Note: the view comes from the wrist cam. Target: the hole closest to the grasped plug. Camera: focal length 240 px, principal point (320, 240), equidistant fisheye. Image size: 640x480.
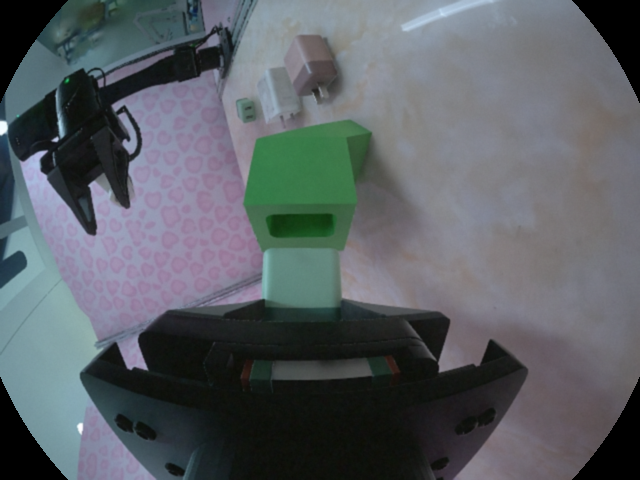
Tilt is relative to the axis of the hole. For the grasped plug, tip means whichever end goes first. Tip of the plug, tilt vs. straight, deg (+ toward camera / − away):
6°
